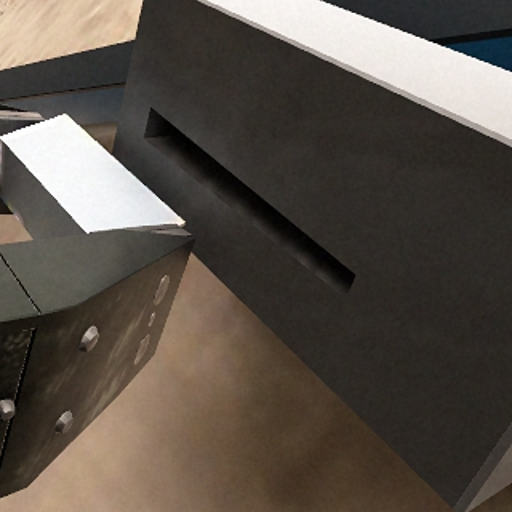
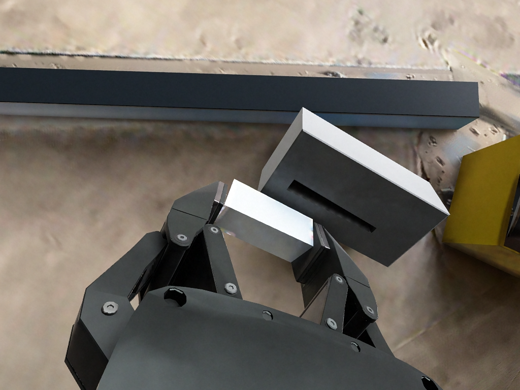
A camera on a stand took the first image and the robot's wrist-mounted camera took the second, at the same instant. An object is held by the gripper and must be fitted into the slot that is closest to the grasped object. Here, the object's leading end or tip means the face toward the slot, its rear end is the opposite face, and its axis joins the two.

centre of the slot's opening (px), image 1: (231, 185)
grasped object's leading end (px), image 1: (118, 162)
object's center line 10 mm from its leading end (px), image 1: (78, 174)
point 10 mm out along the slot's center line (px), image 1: (186, 193)
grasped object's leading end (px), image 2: (274, 200)
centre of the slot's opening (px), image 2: (334, 207)
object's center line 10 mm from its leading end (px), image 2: (272, 213)
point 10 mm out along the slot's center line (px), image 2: (335, 218)
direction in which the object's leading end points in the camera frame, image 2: [0.15, -0.66, 0.73]
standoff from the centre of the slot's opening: 3.0 mm
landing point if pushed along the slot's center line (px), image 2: (274, 196)
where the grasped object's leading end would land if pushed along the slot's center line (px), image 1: (129, 161)

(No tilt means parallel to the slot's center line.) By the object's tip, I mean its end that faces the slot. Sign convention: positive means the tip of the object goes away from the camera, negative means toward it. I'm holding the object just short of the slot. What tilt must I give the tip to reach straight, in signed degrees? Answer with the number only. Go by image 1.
3

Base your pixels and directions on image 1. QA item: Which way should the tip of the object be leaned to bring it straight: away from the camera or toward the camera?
The tip should be leaned 3° away from the camera.

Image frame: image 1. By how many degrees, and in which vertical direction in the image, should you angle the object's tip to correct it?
9° down

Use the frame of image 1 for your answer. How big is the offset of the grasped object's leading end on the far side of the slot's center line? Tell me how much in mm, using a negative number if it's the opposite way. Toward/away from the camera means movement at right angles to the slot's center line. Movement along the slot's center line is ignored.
30.8
